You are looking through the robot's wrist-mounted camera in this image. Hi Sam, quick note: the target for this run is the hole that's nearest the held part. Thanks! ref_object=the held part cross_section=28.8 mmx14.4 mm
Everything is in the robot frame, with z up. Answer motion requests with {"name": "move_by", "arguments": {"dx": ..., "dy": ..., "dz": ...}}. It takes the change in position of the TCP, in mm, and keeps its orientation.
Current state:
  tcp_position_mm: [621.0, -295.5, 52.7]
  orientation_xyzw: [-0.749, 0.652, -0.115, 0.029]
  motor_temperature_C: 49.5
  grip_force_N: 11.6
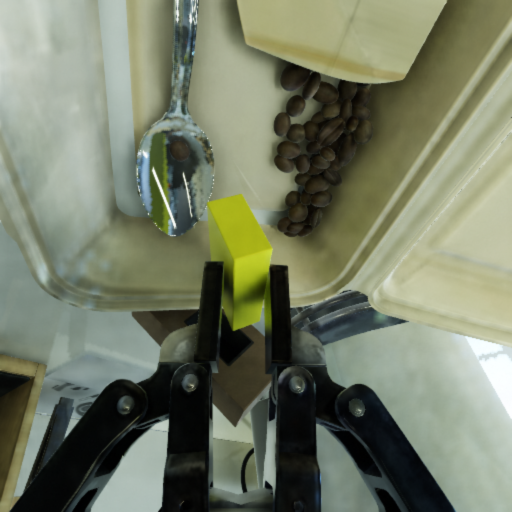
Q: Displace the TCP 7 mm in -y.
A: {"name": "move_by", "arguments": {"dx": 0.0, "dy": -7.0, "dz": 0.0}}
